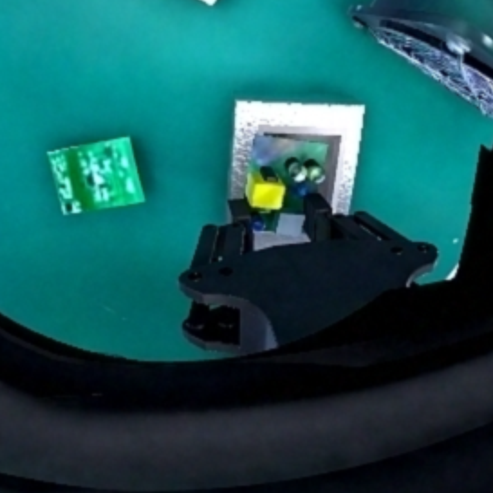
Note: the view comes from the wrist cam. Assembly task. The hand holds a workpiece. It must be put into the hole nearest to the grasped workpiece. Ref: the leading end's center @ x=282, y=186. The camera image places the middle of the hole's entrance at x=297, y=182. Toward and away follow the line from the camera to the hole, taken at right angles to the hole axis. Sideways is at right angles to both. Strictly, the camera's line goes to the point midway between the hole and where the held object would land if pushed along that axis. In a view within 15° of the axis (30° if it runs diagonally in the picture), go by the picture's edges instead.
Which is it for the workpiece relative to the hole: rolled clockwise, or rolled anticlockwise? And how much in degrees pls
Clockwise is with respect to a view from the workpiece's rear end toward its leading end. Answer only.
6° clockwise

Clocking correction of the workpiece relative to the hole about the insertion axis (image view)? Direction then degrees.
CCW 6 deg

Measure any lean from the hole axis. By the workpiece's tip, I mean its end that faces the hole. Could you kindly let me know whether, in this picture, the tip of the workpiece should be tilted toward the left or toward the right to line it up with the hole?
The tip should be tilted toward the right.

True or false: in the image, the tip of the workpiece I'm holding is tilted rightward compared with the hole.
False

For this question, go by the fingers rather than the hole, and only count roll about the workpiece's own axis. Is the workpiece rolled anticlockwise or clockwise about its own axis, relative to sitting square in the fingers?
Clockwise

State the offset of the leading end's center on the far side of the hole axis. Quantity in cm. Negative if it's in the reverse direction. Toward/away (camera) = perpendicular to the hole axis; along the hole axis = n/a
-0.78

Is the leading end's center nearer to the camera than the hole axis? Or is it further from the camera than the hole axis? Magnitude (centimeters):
0.78 cm nearer
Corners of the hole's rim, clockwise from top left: x=263, y=132, x=341, y=135, x=328, y=225, x=255, y=225
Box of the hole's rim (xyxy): [255, 132, 341, 225]
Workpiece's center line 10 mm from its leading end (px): x=287, y=194
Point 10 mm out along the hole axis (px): x=301, y=190
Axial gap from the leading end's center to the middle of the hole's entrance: 1.43 cm
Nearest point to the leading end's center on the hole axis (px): x=302, y=193
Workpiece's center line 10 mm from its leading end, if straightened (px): x=285, y=195
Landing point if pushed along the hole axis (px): x=278, y=174
